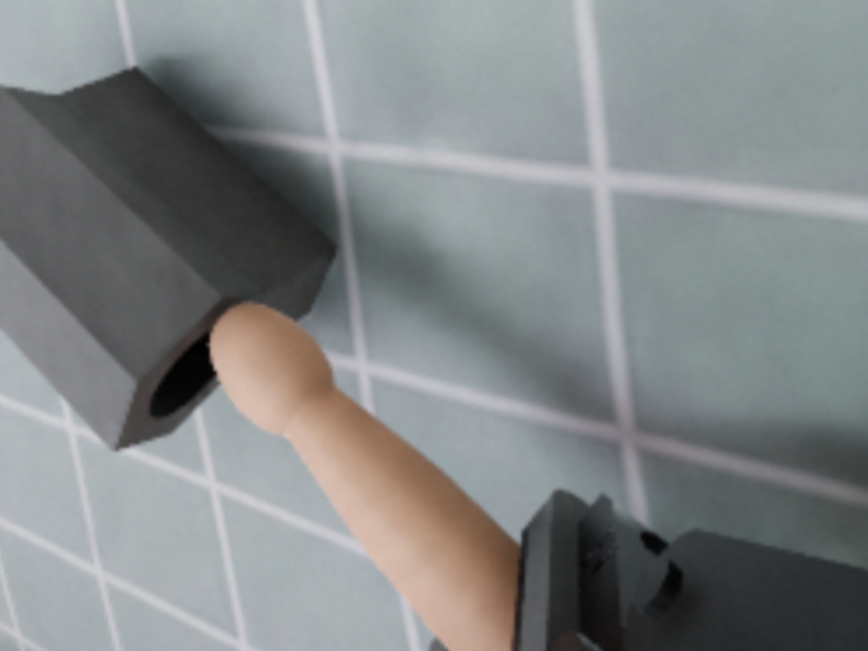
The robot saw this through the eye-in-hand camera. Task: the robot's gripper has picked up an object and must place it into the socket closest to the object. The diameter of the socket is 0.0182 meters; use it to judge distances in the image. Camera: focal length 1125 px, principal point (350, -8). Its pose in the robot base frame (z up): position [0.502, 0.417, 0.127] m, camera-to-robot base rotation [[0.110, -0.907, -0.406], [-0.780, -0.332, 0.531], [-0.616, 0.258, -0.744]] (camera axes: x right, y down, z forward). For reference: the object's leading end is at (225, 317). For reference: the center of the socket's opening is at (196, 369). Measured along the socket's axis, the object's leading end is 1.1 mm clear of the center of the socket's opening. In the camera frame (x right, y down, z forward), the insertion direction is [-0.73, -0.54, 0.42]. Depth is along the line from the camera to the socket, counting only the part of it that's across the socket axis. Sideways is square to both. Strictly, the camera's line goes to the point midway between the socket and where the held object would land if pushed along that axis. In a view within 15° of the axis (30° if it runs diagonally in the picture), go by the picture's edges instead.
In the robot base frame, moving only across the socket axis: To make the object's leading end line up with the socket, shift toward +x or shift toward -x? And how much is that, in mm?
11.9 mm -x
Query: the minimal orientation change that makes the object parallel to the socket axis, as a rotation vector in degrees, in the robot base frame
[2, 0, 2]
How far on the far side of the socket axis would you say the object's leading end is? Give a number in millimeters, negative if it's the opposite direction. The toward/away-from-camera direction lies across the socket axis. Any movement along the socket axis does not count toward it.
-9.2
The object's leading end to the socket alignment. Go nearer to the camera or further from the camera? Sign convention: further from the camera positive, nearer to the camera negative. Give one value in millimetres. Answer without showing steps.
+9.2
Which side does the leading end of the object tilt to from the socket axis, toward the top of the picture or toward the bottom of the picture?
up
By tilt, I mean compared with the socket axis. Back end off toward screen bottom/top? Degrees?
Toward screen bottom, 3°
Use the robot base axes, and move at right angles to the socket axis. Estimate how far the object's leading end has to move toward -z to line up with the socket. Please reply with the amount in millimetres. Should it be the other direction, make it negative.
-1.1
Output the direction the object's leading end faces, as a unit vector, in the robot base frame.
[0.28, 0.96, -0.03]
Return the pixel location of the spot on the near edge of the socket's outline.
(180, 356)
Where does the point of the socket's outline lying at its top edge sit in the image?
(238, 322)
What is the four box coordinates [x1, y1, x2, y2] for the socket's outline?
[148, 320, 240, 418]
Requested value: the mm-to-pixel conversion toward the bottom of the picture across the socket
7.0
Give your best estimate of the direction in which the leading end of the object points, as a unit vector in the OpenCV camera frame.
[-0.70, -0.58, 0.42]
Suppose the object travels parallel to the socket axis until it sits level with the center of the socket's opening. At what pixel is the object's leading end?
(219, 312)
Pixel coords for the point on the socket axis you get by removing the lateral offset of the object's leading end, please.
(201, 374)
